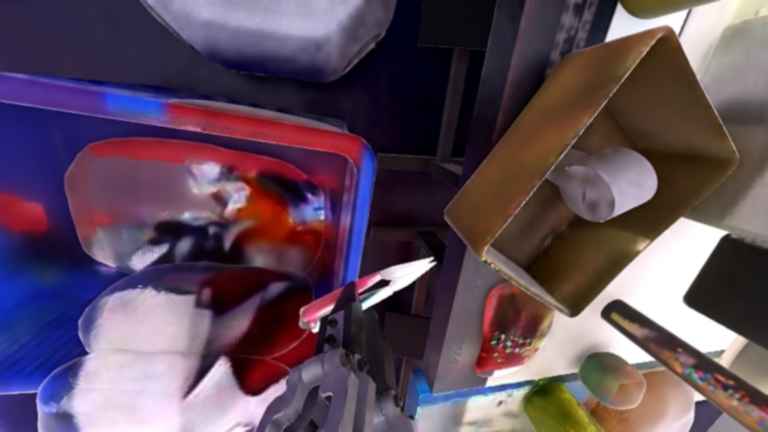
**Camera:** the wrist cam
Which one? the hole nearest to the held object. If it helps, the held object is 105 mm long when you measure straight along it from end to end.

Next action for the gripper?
Tilt the held object's back end 10° nearer to the camera, pivoting on its leading end. Move the held object 2.6 mm toward the bottom of the picture and 2.5 mm nearer to the camera. Then guide it straight in.
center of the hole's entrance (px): [584, 194]
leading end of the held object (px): [434, 259]
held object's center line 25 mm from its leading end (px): [400, 276]
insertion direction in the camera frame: [0.91, -0.42, 0.02]
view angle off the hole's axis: 53°
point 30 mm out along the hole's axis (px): [542, 213]
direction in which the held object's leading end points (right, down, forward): [0.87, -0.46, -0.15]
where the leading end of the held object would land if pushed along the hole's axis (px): [579, 191]
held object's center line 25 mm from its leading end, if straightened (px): [400, 276]
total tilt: 10°
